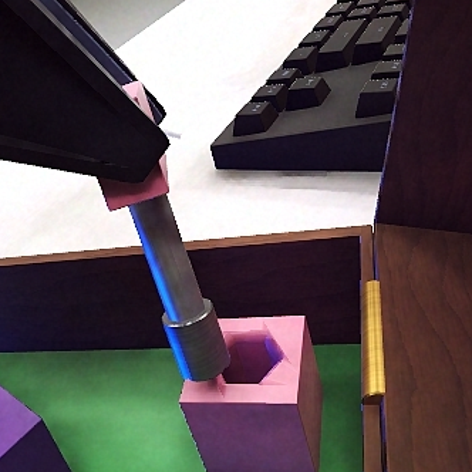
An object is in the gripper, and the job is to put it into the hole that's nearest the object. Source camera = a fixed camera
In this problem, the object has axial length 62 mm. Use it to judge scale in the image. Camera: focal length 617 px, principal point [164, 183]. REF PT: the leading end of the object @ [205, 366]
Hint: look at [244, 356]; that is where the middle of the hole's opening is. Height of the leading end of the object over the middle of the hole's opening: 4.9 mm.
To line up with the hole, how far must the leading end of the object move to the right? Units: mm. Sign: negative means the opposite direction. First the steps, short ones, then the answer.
Bottom at [205, 366], hole at [244, 356]
Gap along the axis ≈ 4.9 mm
Pushed straight in, it lands at [211, 382]
Its miss has a component of 38.8 px to the left
Scale that way ≈ 4.44 px/mm
Offset = 38.8 / 4.44 = 8.7 mm
Answer: 8.7
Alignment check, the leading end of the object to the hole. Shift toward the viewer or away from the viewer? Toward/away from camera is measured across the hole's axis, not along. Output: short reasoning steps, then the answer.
Bottom at [205, 366], hole at [244, 356]
Gap along the axis ≈ 4.9 mm
Pushed straight in, it lands at [211, 382]
Its miss has a component of 13.8 px toward the viewer
Scale that way ≈ 3.27 px/mm
Offset = 13.8 / 3.27 = 4.2 mm
Answer: Away
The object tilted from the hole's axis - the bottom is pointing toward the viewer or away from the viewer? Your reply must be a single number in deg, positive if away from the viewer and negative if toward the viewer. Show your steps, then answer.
Bottom at [205, 366]
30 mm back along its center line: [162, 243]
If it were straight, that would be at [167, 257]
The difference has a component of 17.6 px away from the viewer
At about 2.71 px/mm, that's 17.6 / 2.71 = 6.5 mm
Its tail end leans asin(6.5 / 30) = 13° that way, so its bottom points toward the viewer
Answer: -13
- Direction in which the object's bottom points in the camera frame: [0.31, 0.92, 0.25]
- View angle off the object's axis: 59 degrees
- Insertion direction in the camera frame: [0.28, 0.85, 0.45]
